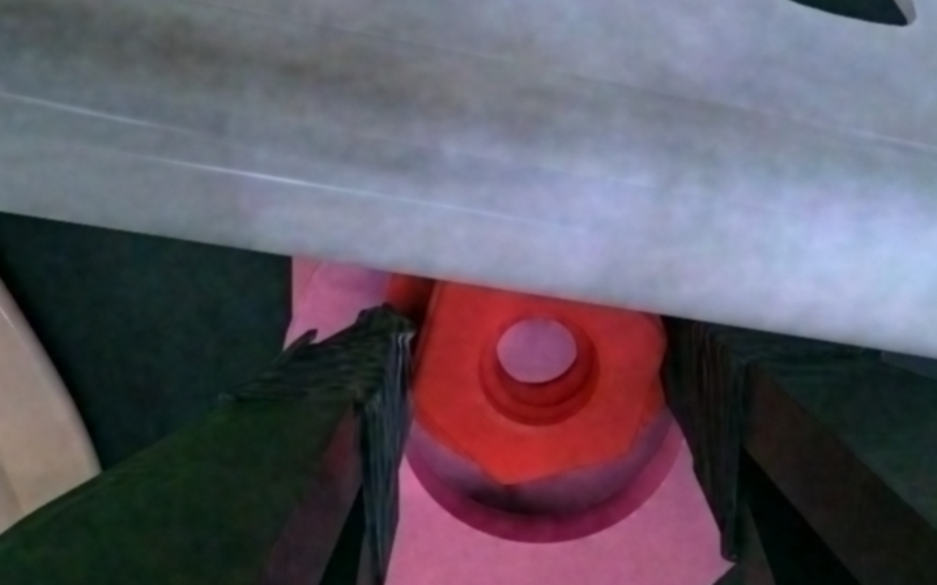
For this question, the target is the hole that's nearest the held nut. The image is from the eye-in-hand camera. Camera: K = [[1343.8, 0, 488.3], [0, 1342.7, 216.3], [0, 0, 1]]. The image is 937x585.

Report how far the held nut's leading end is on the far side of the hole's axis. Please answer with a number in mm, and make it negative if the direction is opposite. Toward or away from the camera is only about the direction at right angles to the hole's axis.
-13

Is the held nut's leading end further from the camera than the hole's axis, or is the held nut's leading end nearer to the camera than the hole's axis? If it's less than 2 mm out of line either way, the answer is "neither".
nearer

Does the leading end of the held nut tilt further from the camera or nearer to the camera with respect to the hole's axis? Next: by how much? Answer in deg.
2° nearer

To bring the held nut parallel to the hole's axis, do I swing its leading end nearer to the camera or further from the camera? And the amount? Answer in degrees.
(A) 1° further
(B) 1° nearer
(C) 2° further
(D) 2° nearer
C

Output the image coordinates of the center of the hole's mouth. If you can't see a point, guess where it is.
[542, 410]

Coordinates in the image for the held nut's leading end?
[533, 328]

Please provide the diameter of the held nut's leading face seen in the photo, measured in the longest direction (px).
305

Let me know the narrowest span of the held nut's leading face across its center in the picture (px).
285

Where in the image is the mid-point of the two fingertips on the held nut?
[535, 318]

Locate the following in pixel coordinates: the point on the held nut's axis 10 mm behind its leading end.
[537, 360]

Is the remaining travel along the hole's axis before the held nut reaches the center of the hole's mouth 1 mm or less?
no

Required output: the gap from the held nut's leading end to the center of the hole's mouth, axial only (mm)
8

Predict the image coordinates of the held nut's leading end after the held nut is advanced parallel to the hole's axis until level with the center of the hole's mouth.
[531, 306]

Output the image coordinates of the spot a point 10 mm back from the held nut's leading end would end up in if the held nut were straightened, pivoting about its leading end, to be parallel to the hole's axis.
[537, 358]

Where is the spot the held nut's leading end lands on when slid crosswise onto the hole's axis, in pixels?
[545, 436]

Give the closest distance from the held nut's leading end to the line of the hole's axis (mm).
13
